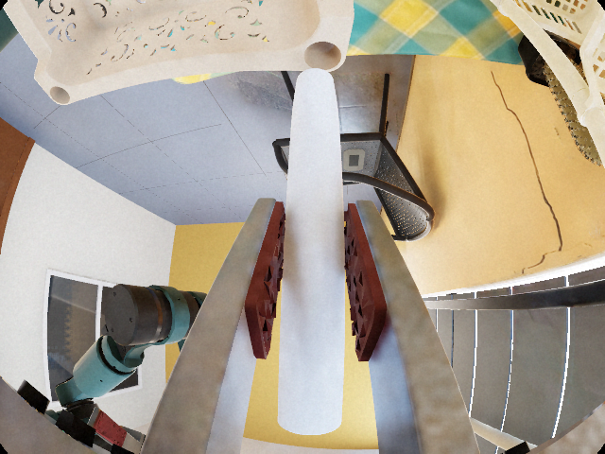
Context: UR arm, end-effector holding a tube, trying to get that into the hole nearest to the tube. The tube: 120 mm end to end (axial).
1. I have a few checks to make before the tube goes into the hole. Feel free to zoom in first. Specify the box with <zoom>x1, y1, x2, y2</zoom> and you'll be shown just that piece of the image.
<zoom>190, 0, 410, 220</zoom>
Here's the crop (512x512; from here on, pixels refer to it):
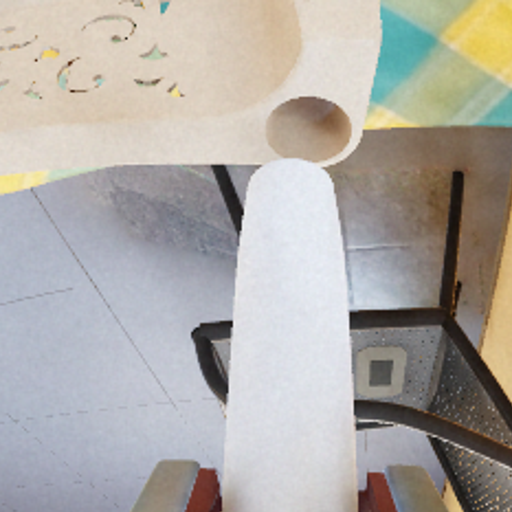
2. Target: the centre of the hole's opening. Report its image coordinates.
(308, 130)
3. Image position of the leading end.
(290, 189)
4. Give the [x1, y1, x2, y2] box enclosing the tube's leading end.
[247, 156, 333, 219]
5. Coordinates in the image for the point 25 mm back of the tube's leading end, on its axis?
(290, 292)
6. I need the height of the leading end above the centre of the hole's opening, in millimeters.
14
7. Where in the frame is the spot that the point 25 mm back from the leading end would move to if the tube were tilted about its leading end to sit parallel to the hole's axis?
(291, 292)
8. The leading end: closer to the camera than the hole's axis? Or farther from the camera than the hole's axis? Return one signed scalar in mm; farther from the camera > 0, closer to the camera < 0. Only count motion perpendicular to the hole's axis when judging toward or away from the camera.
4
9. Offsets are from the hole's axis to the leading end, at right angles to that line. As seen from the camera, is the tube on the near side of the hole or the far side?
far
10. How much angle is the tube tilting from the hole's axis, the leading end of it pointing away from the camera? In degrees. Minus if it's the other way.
0
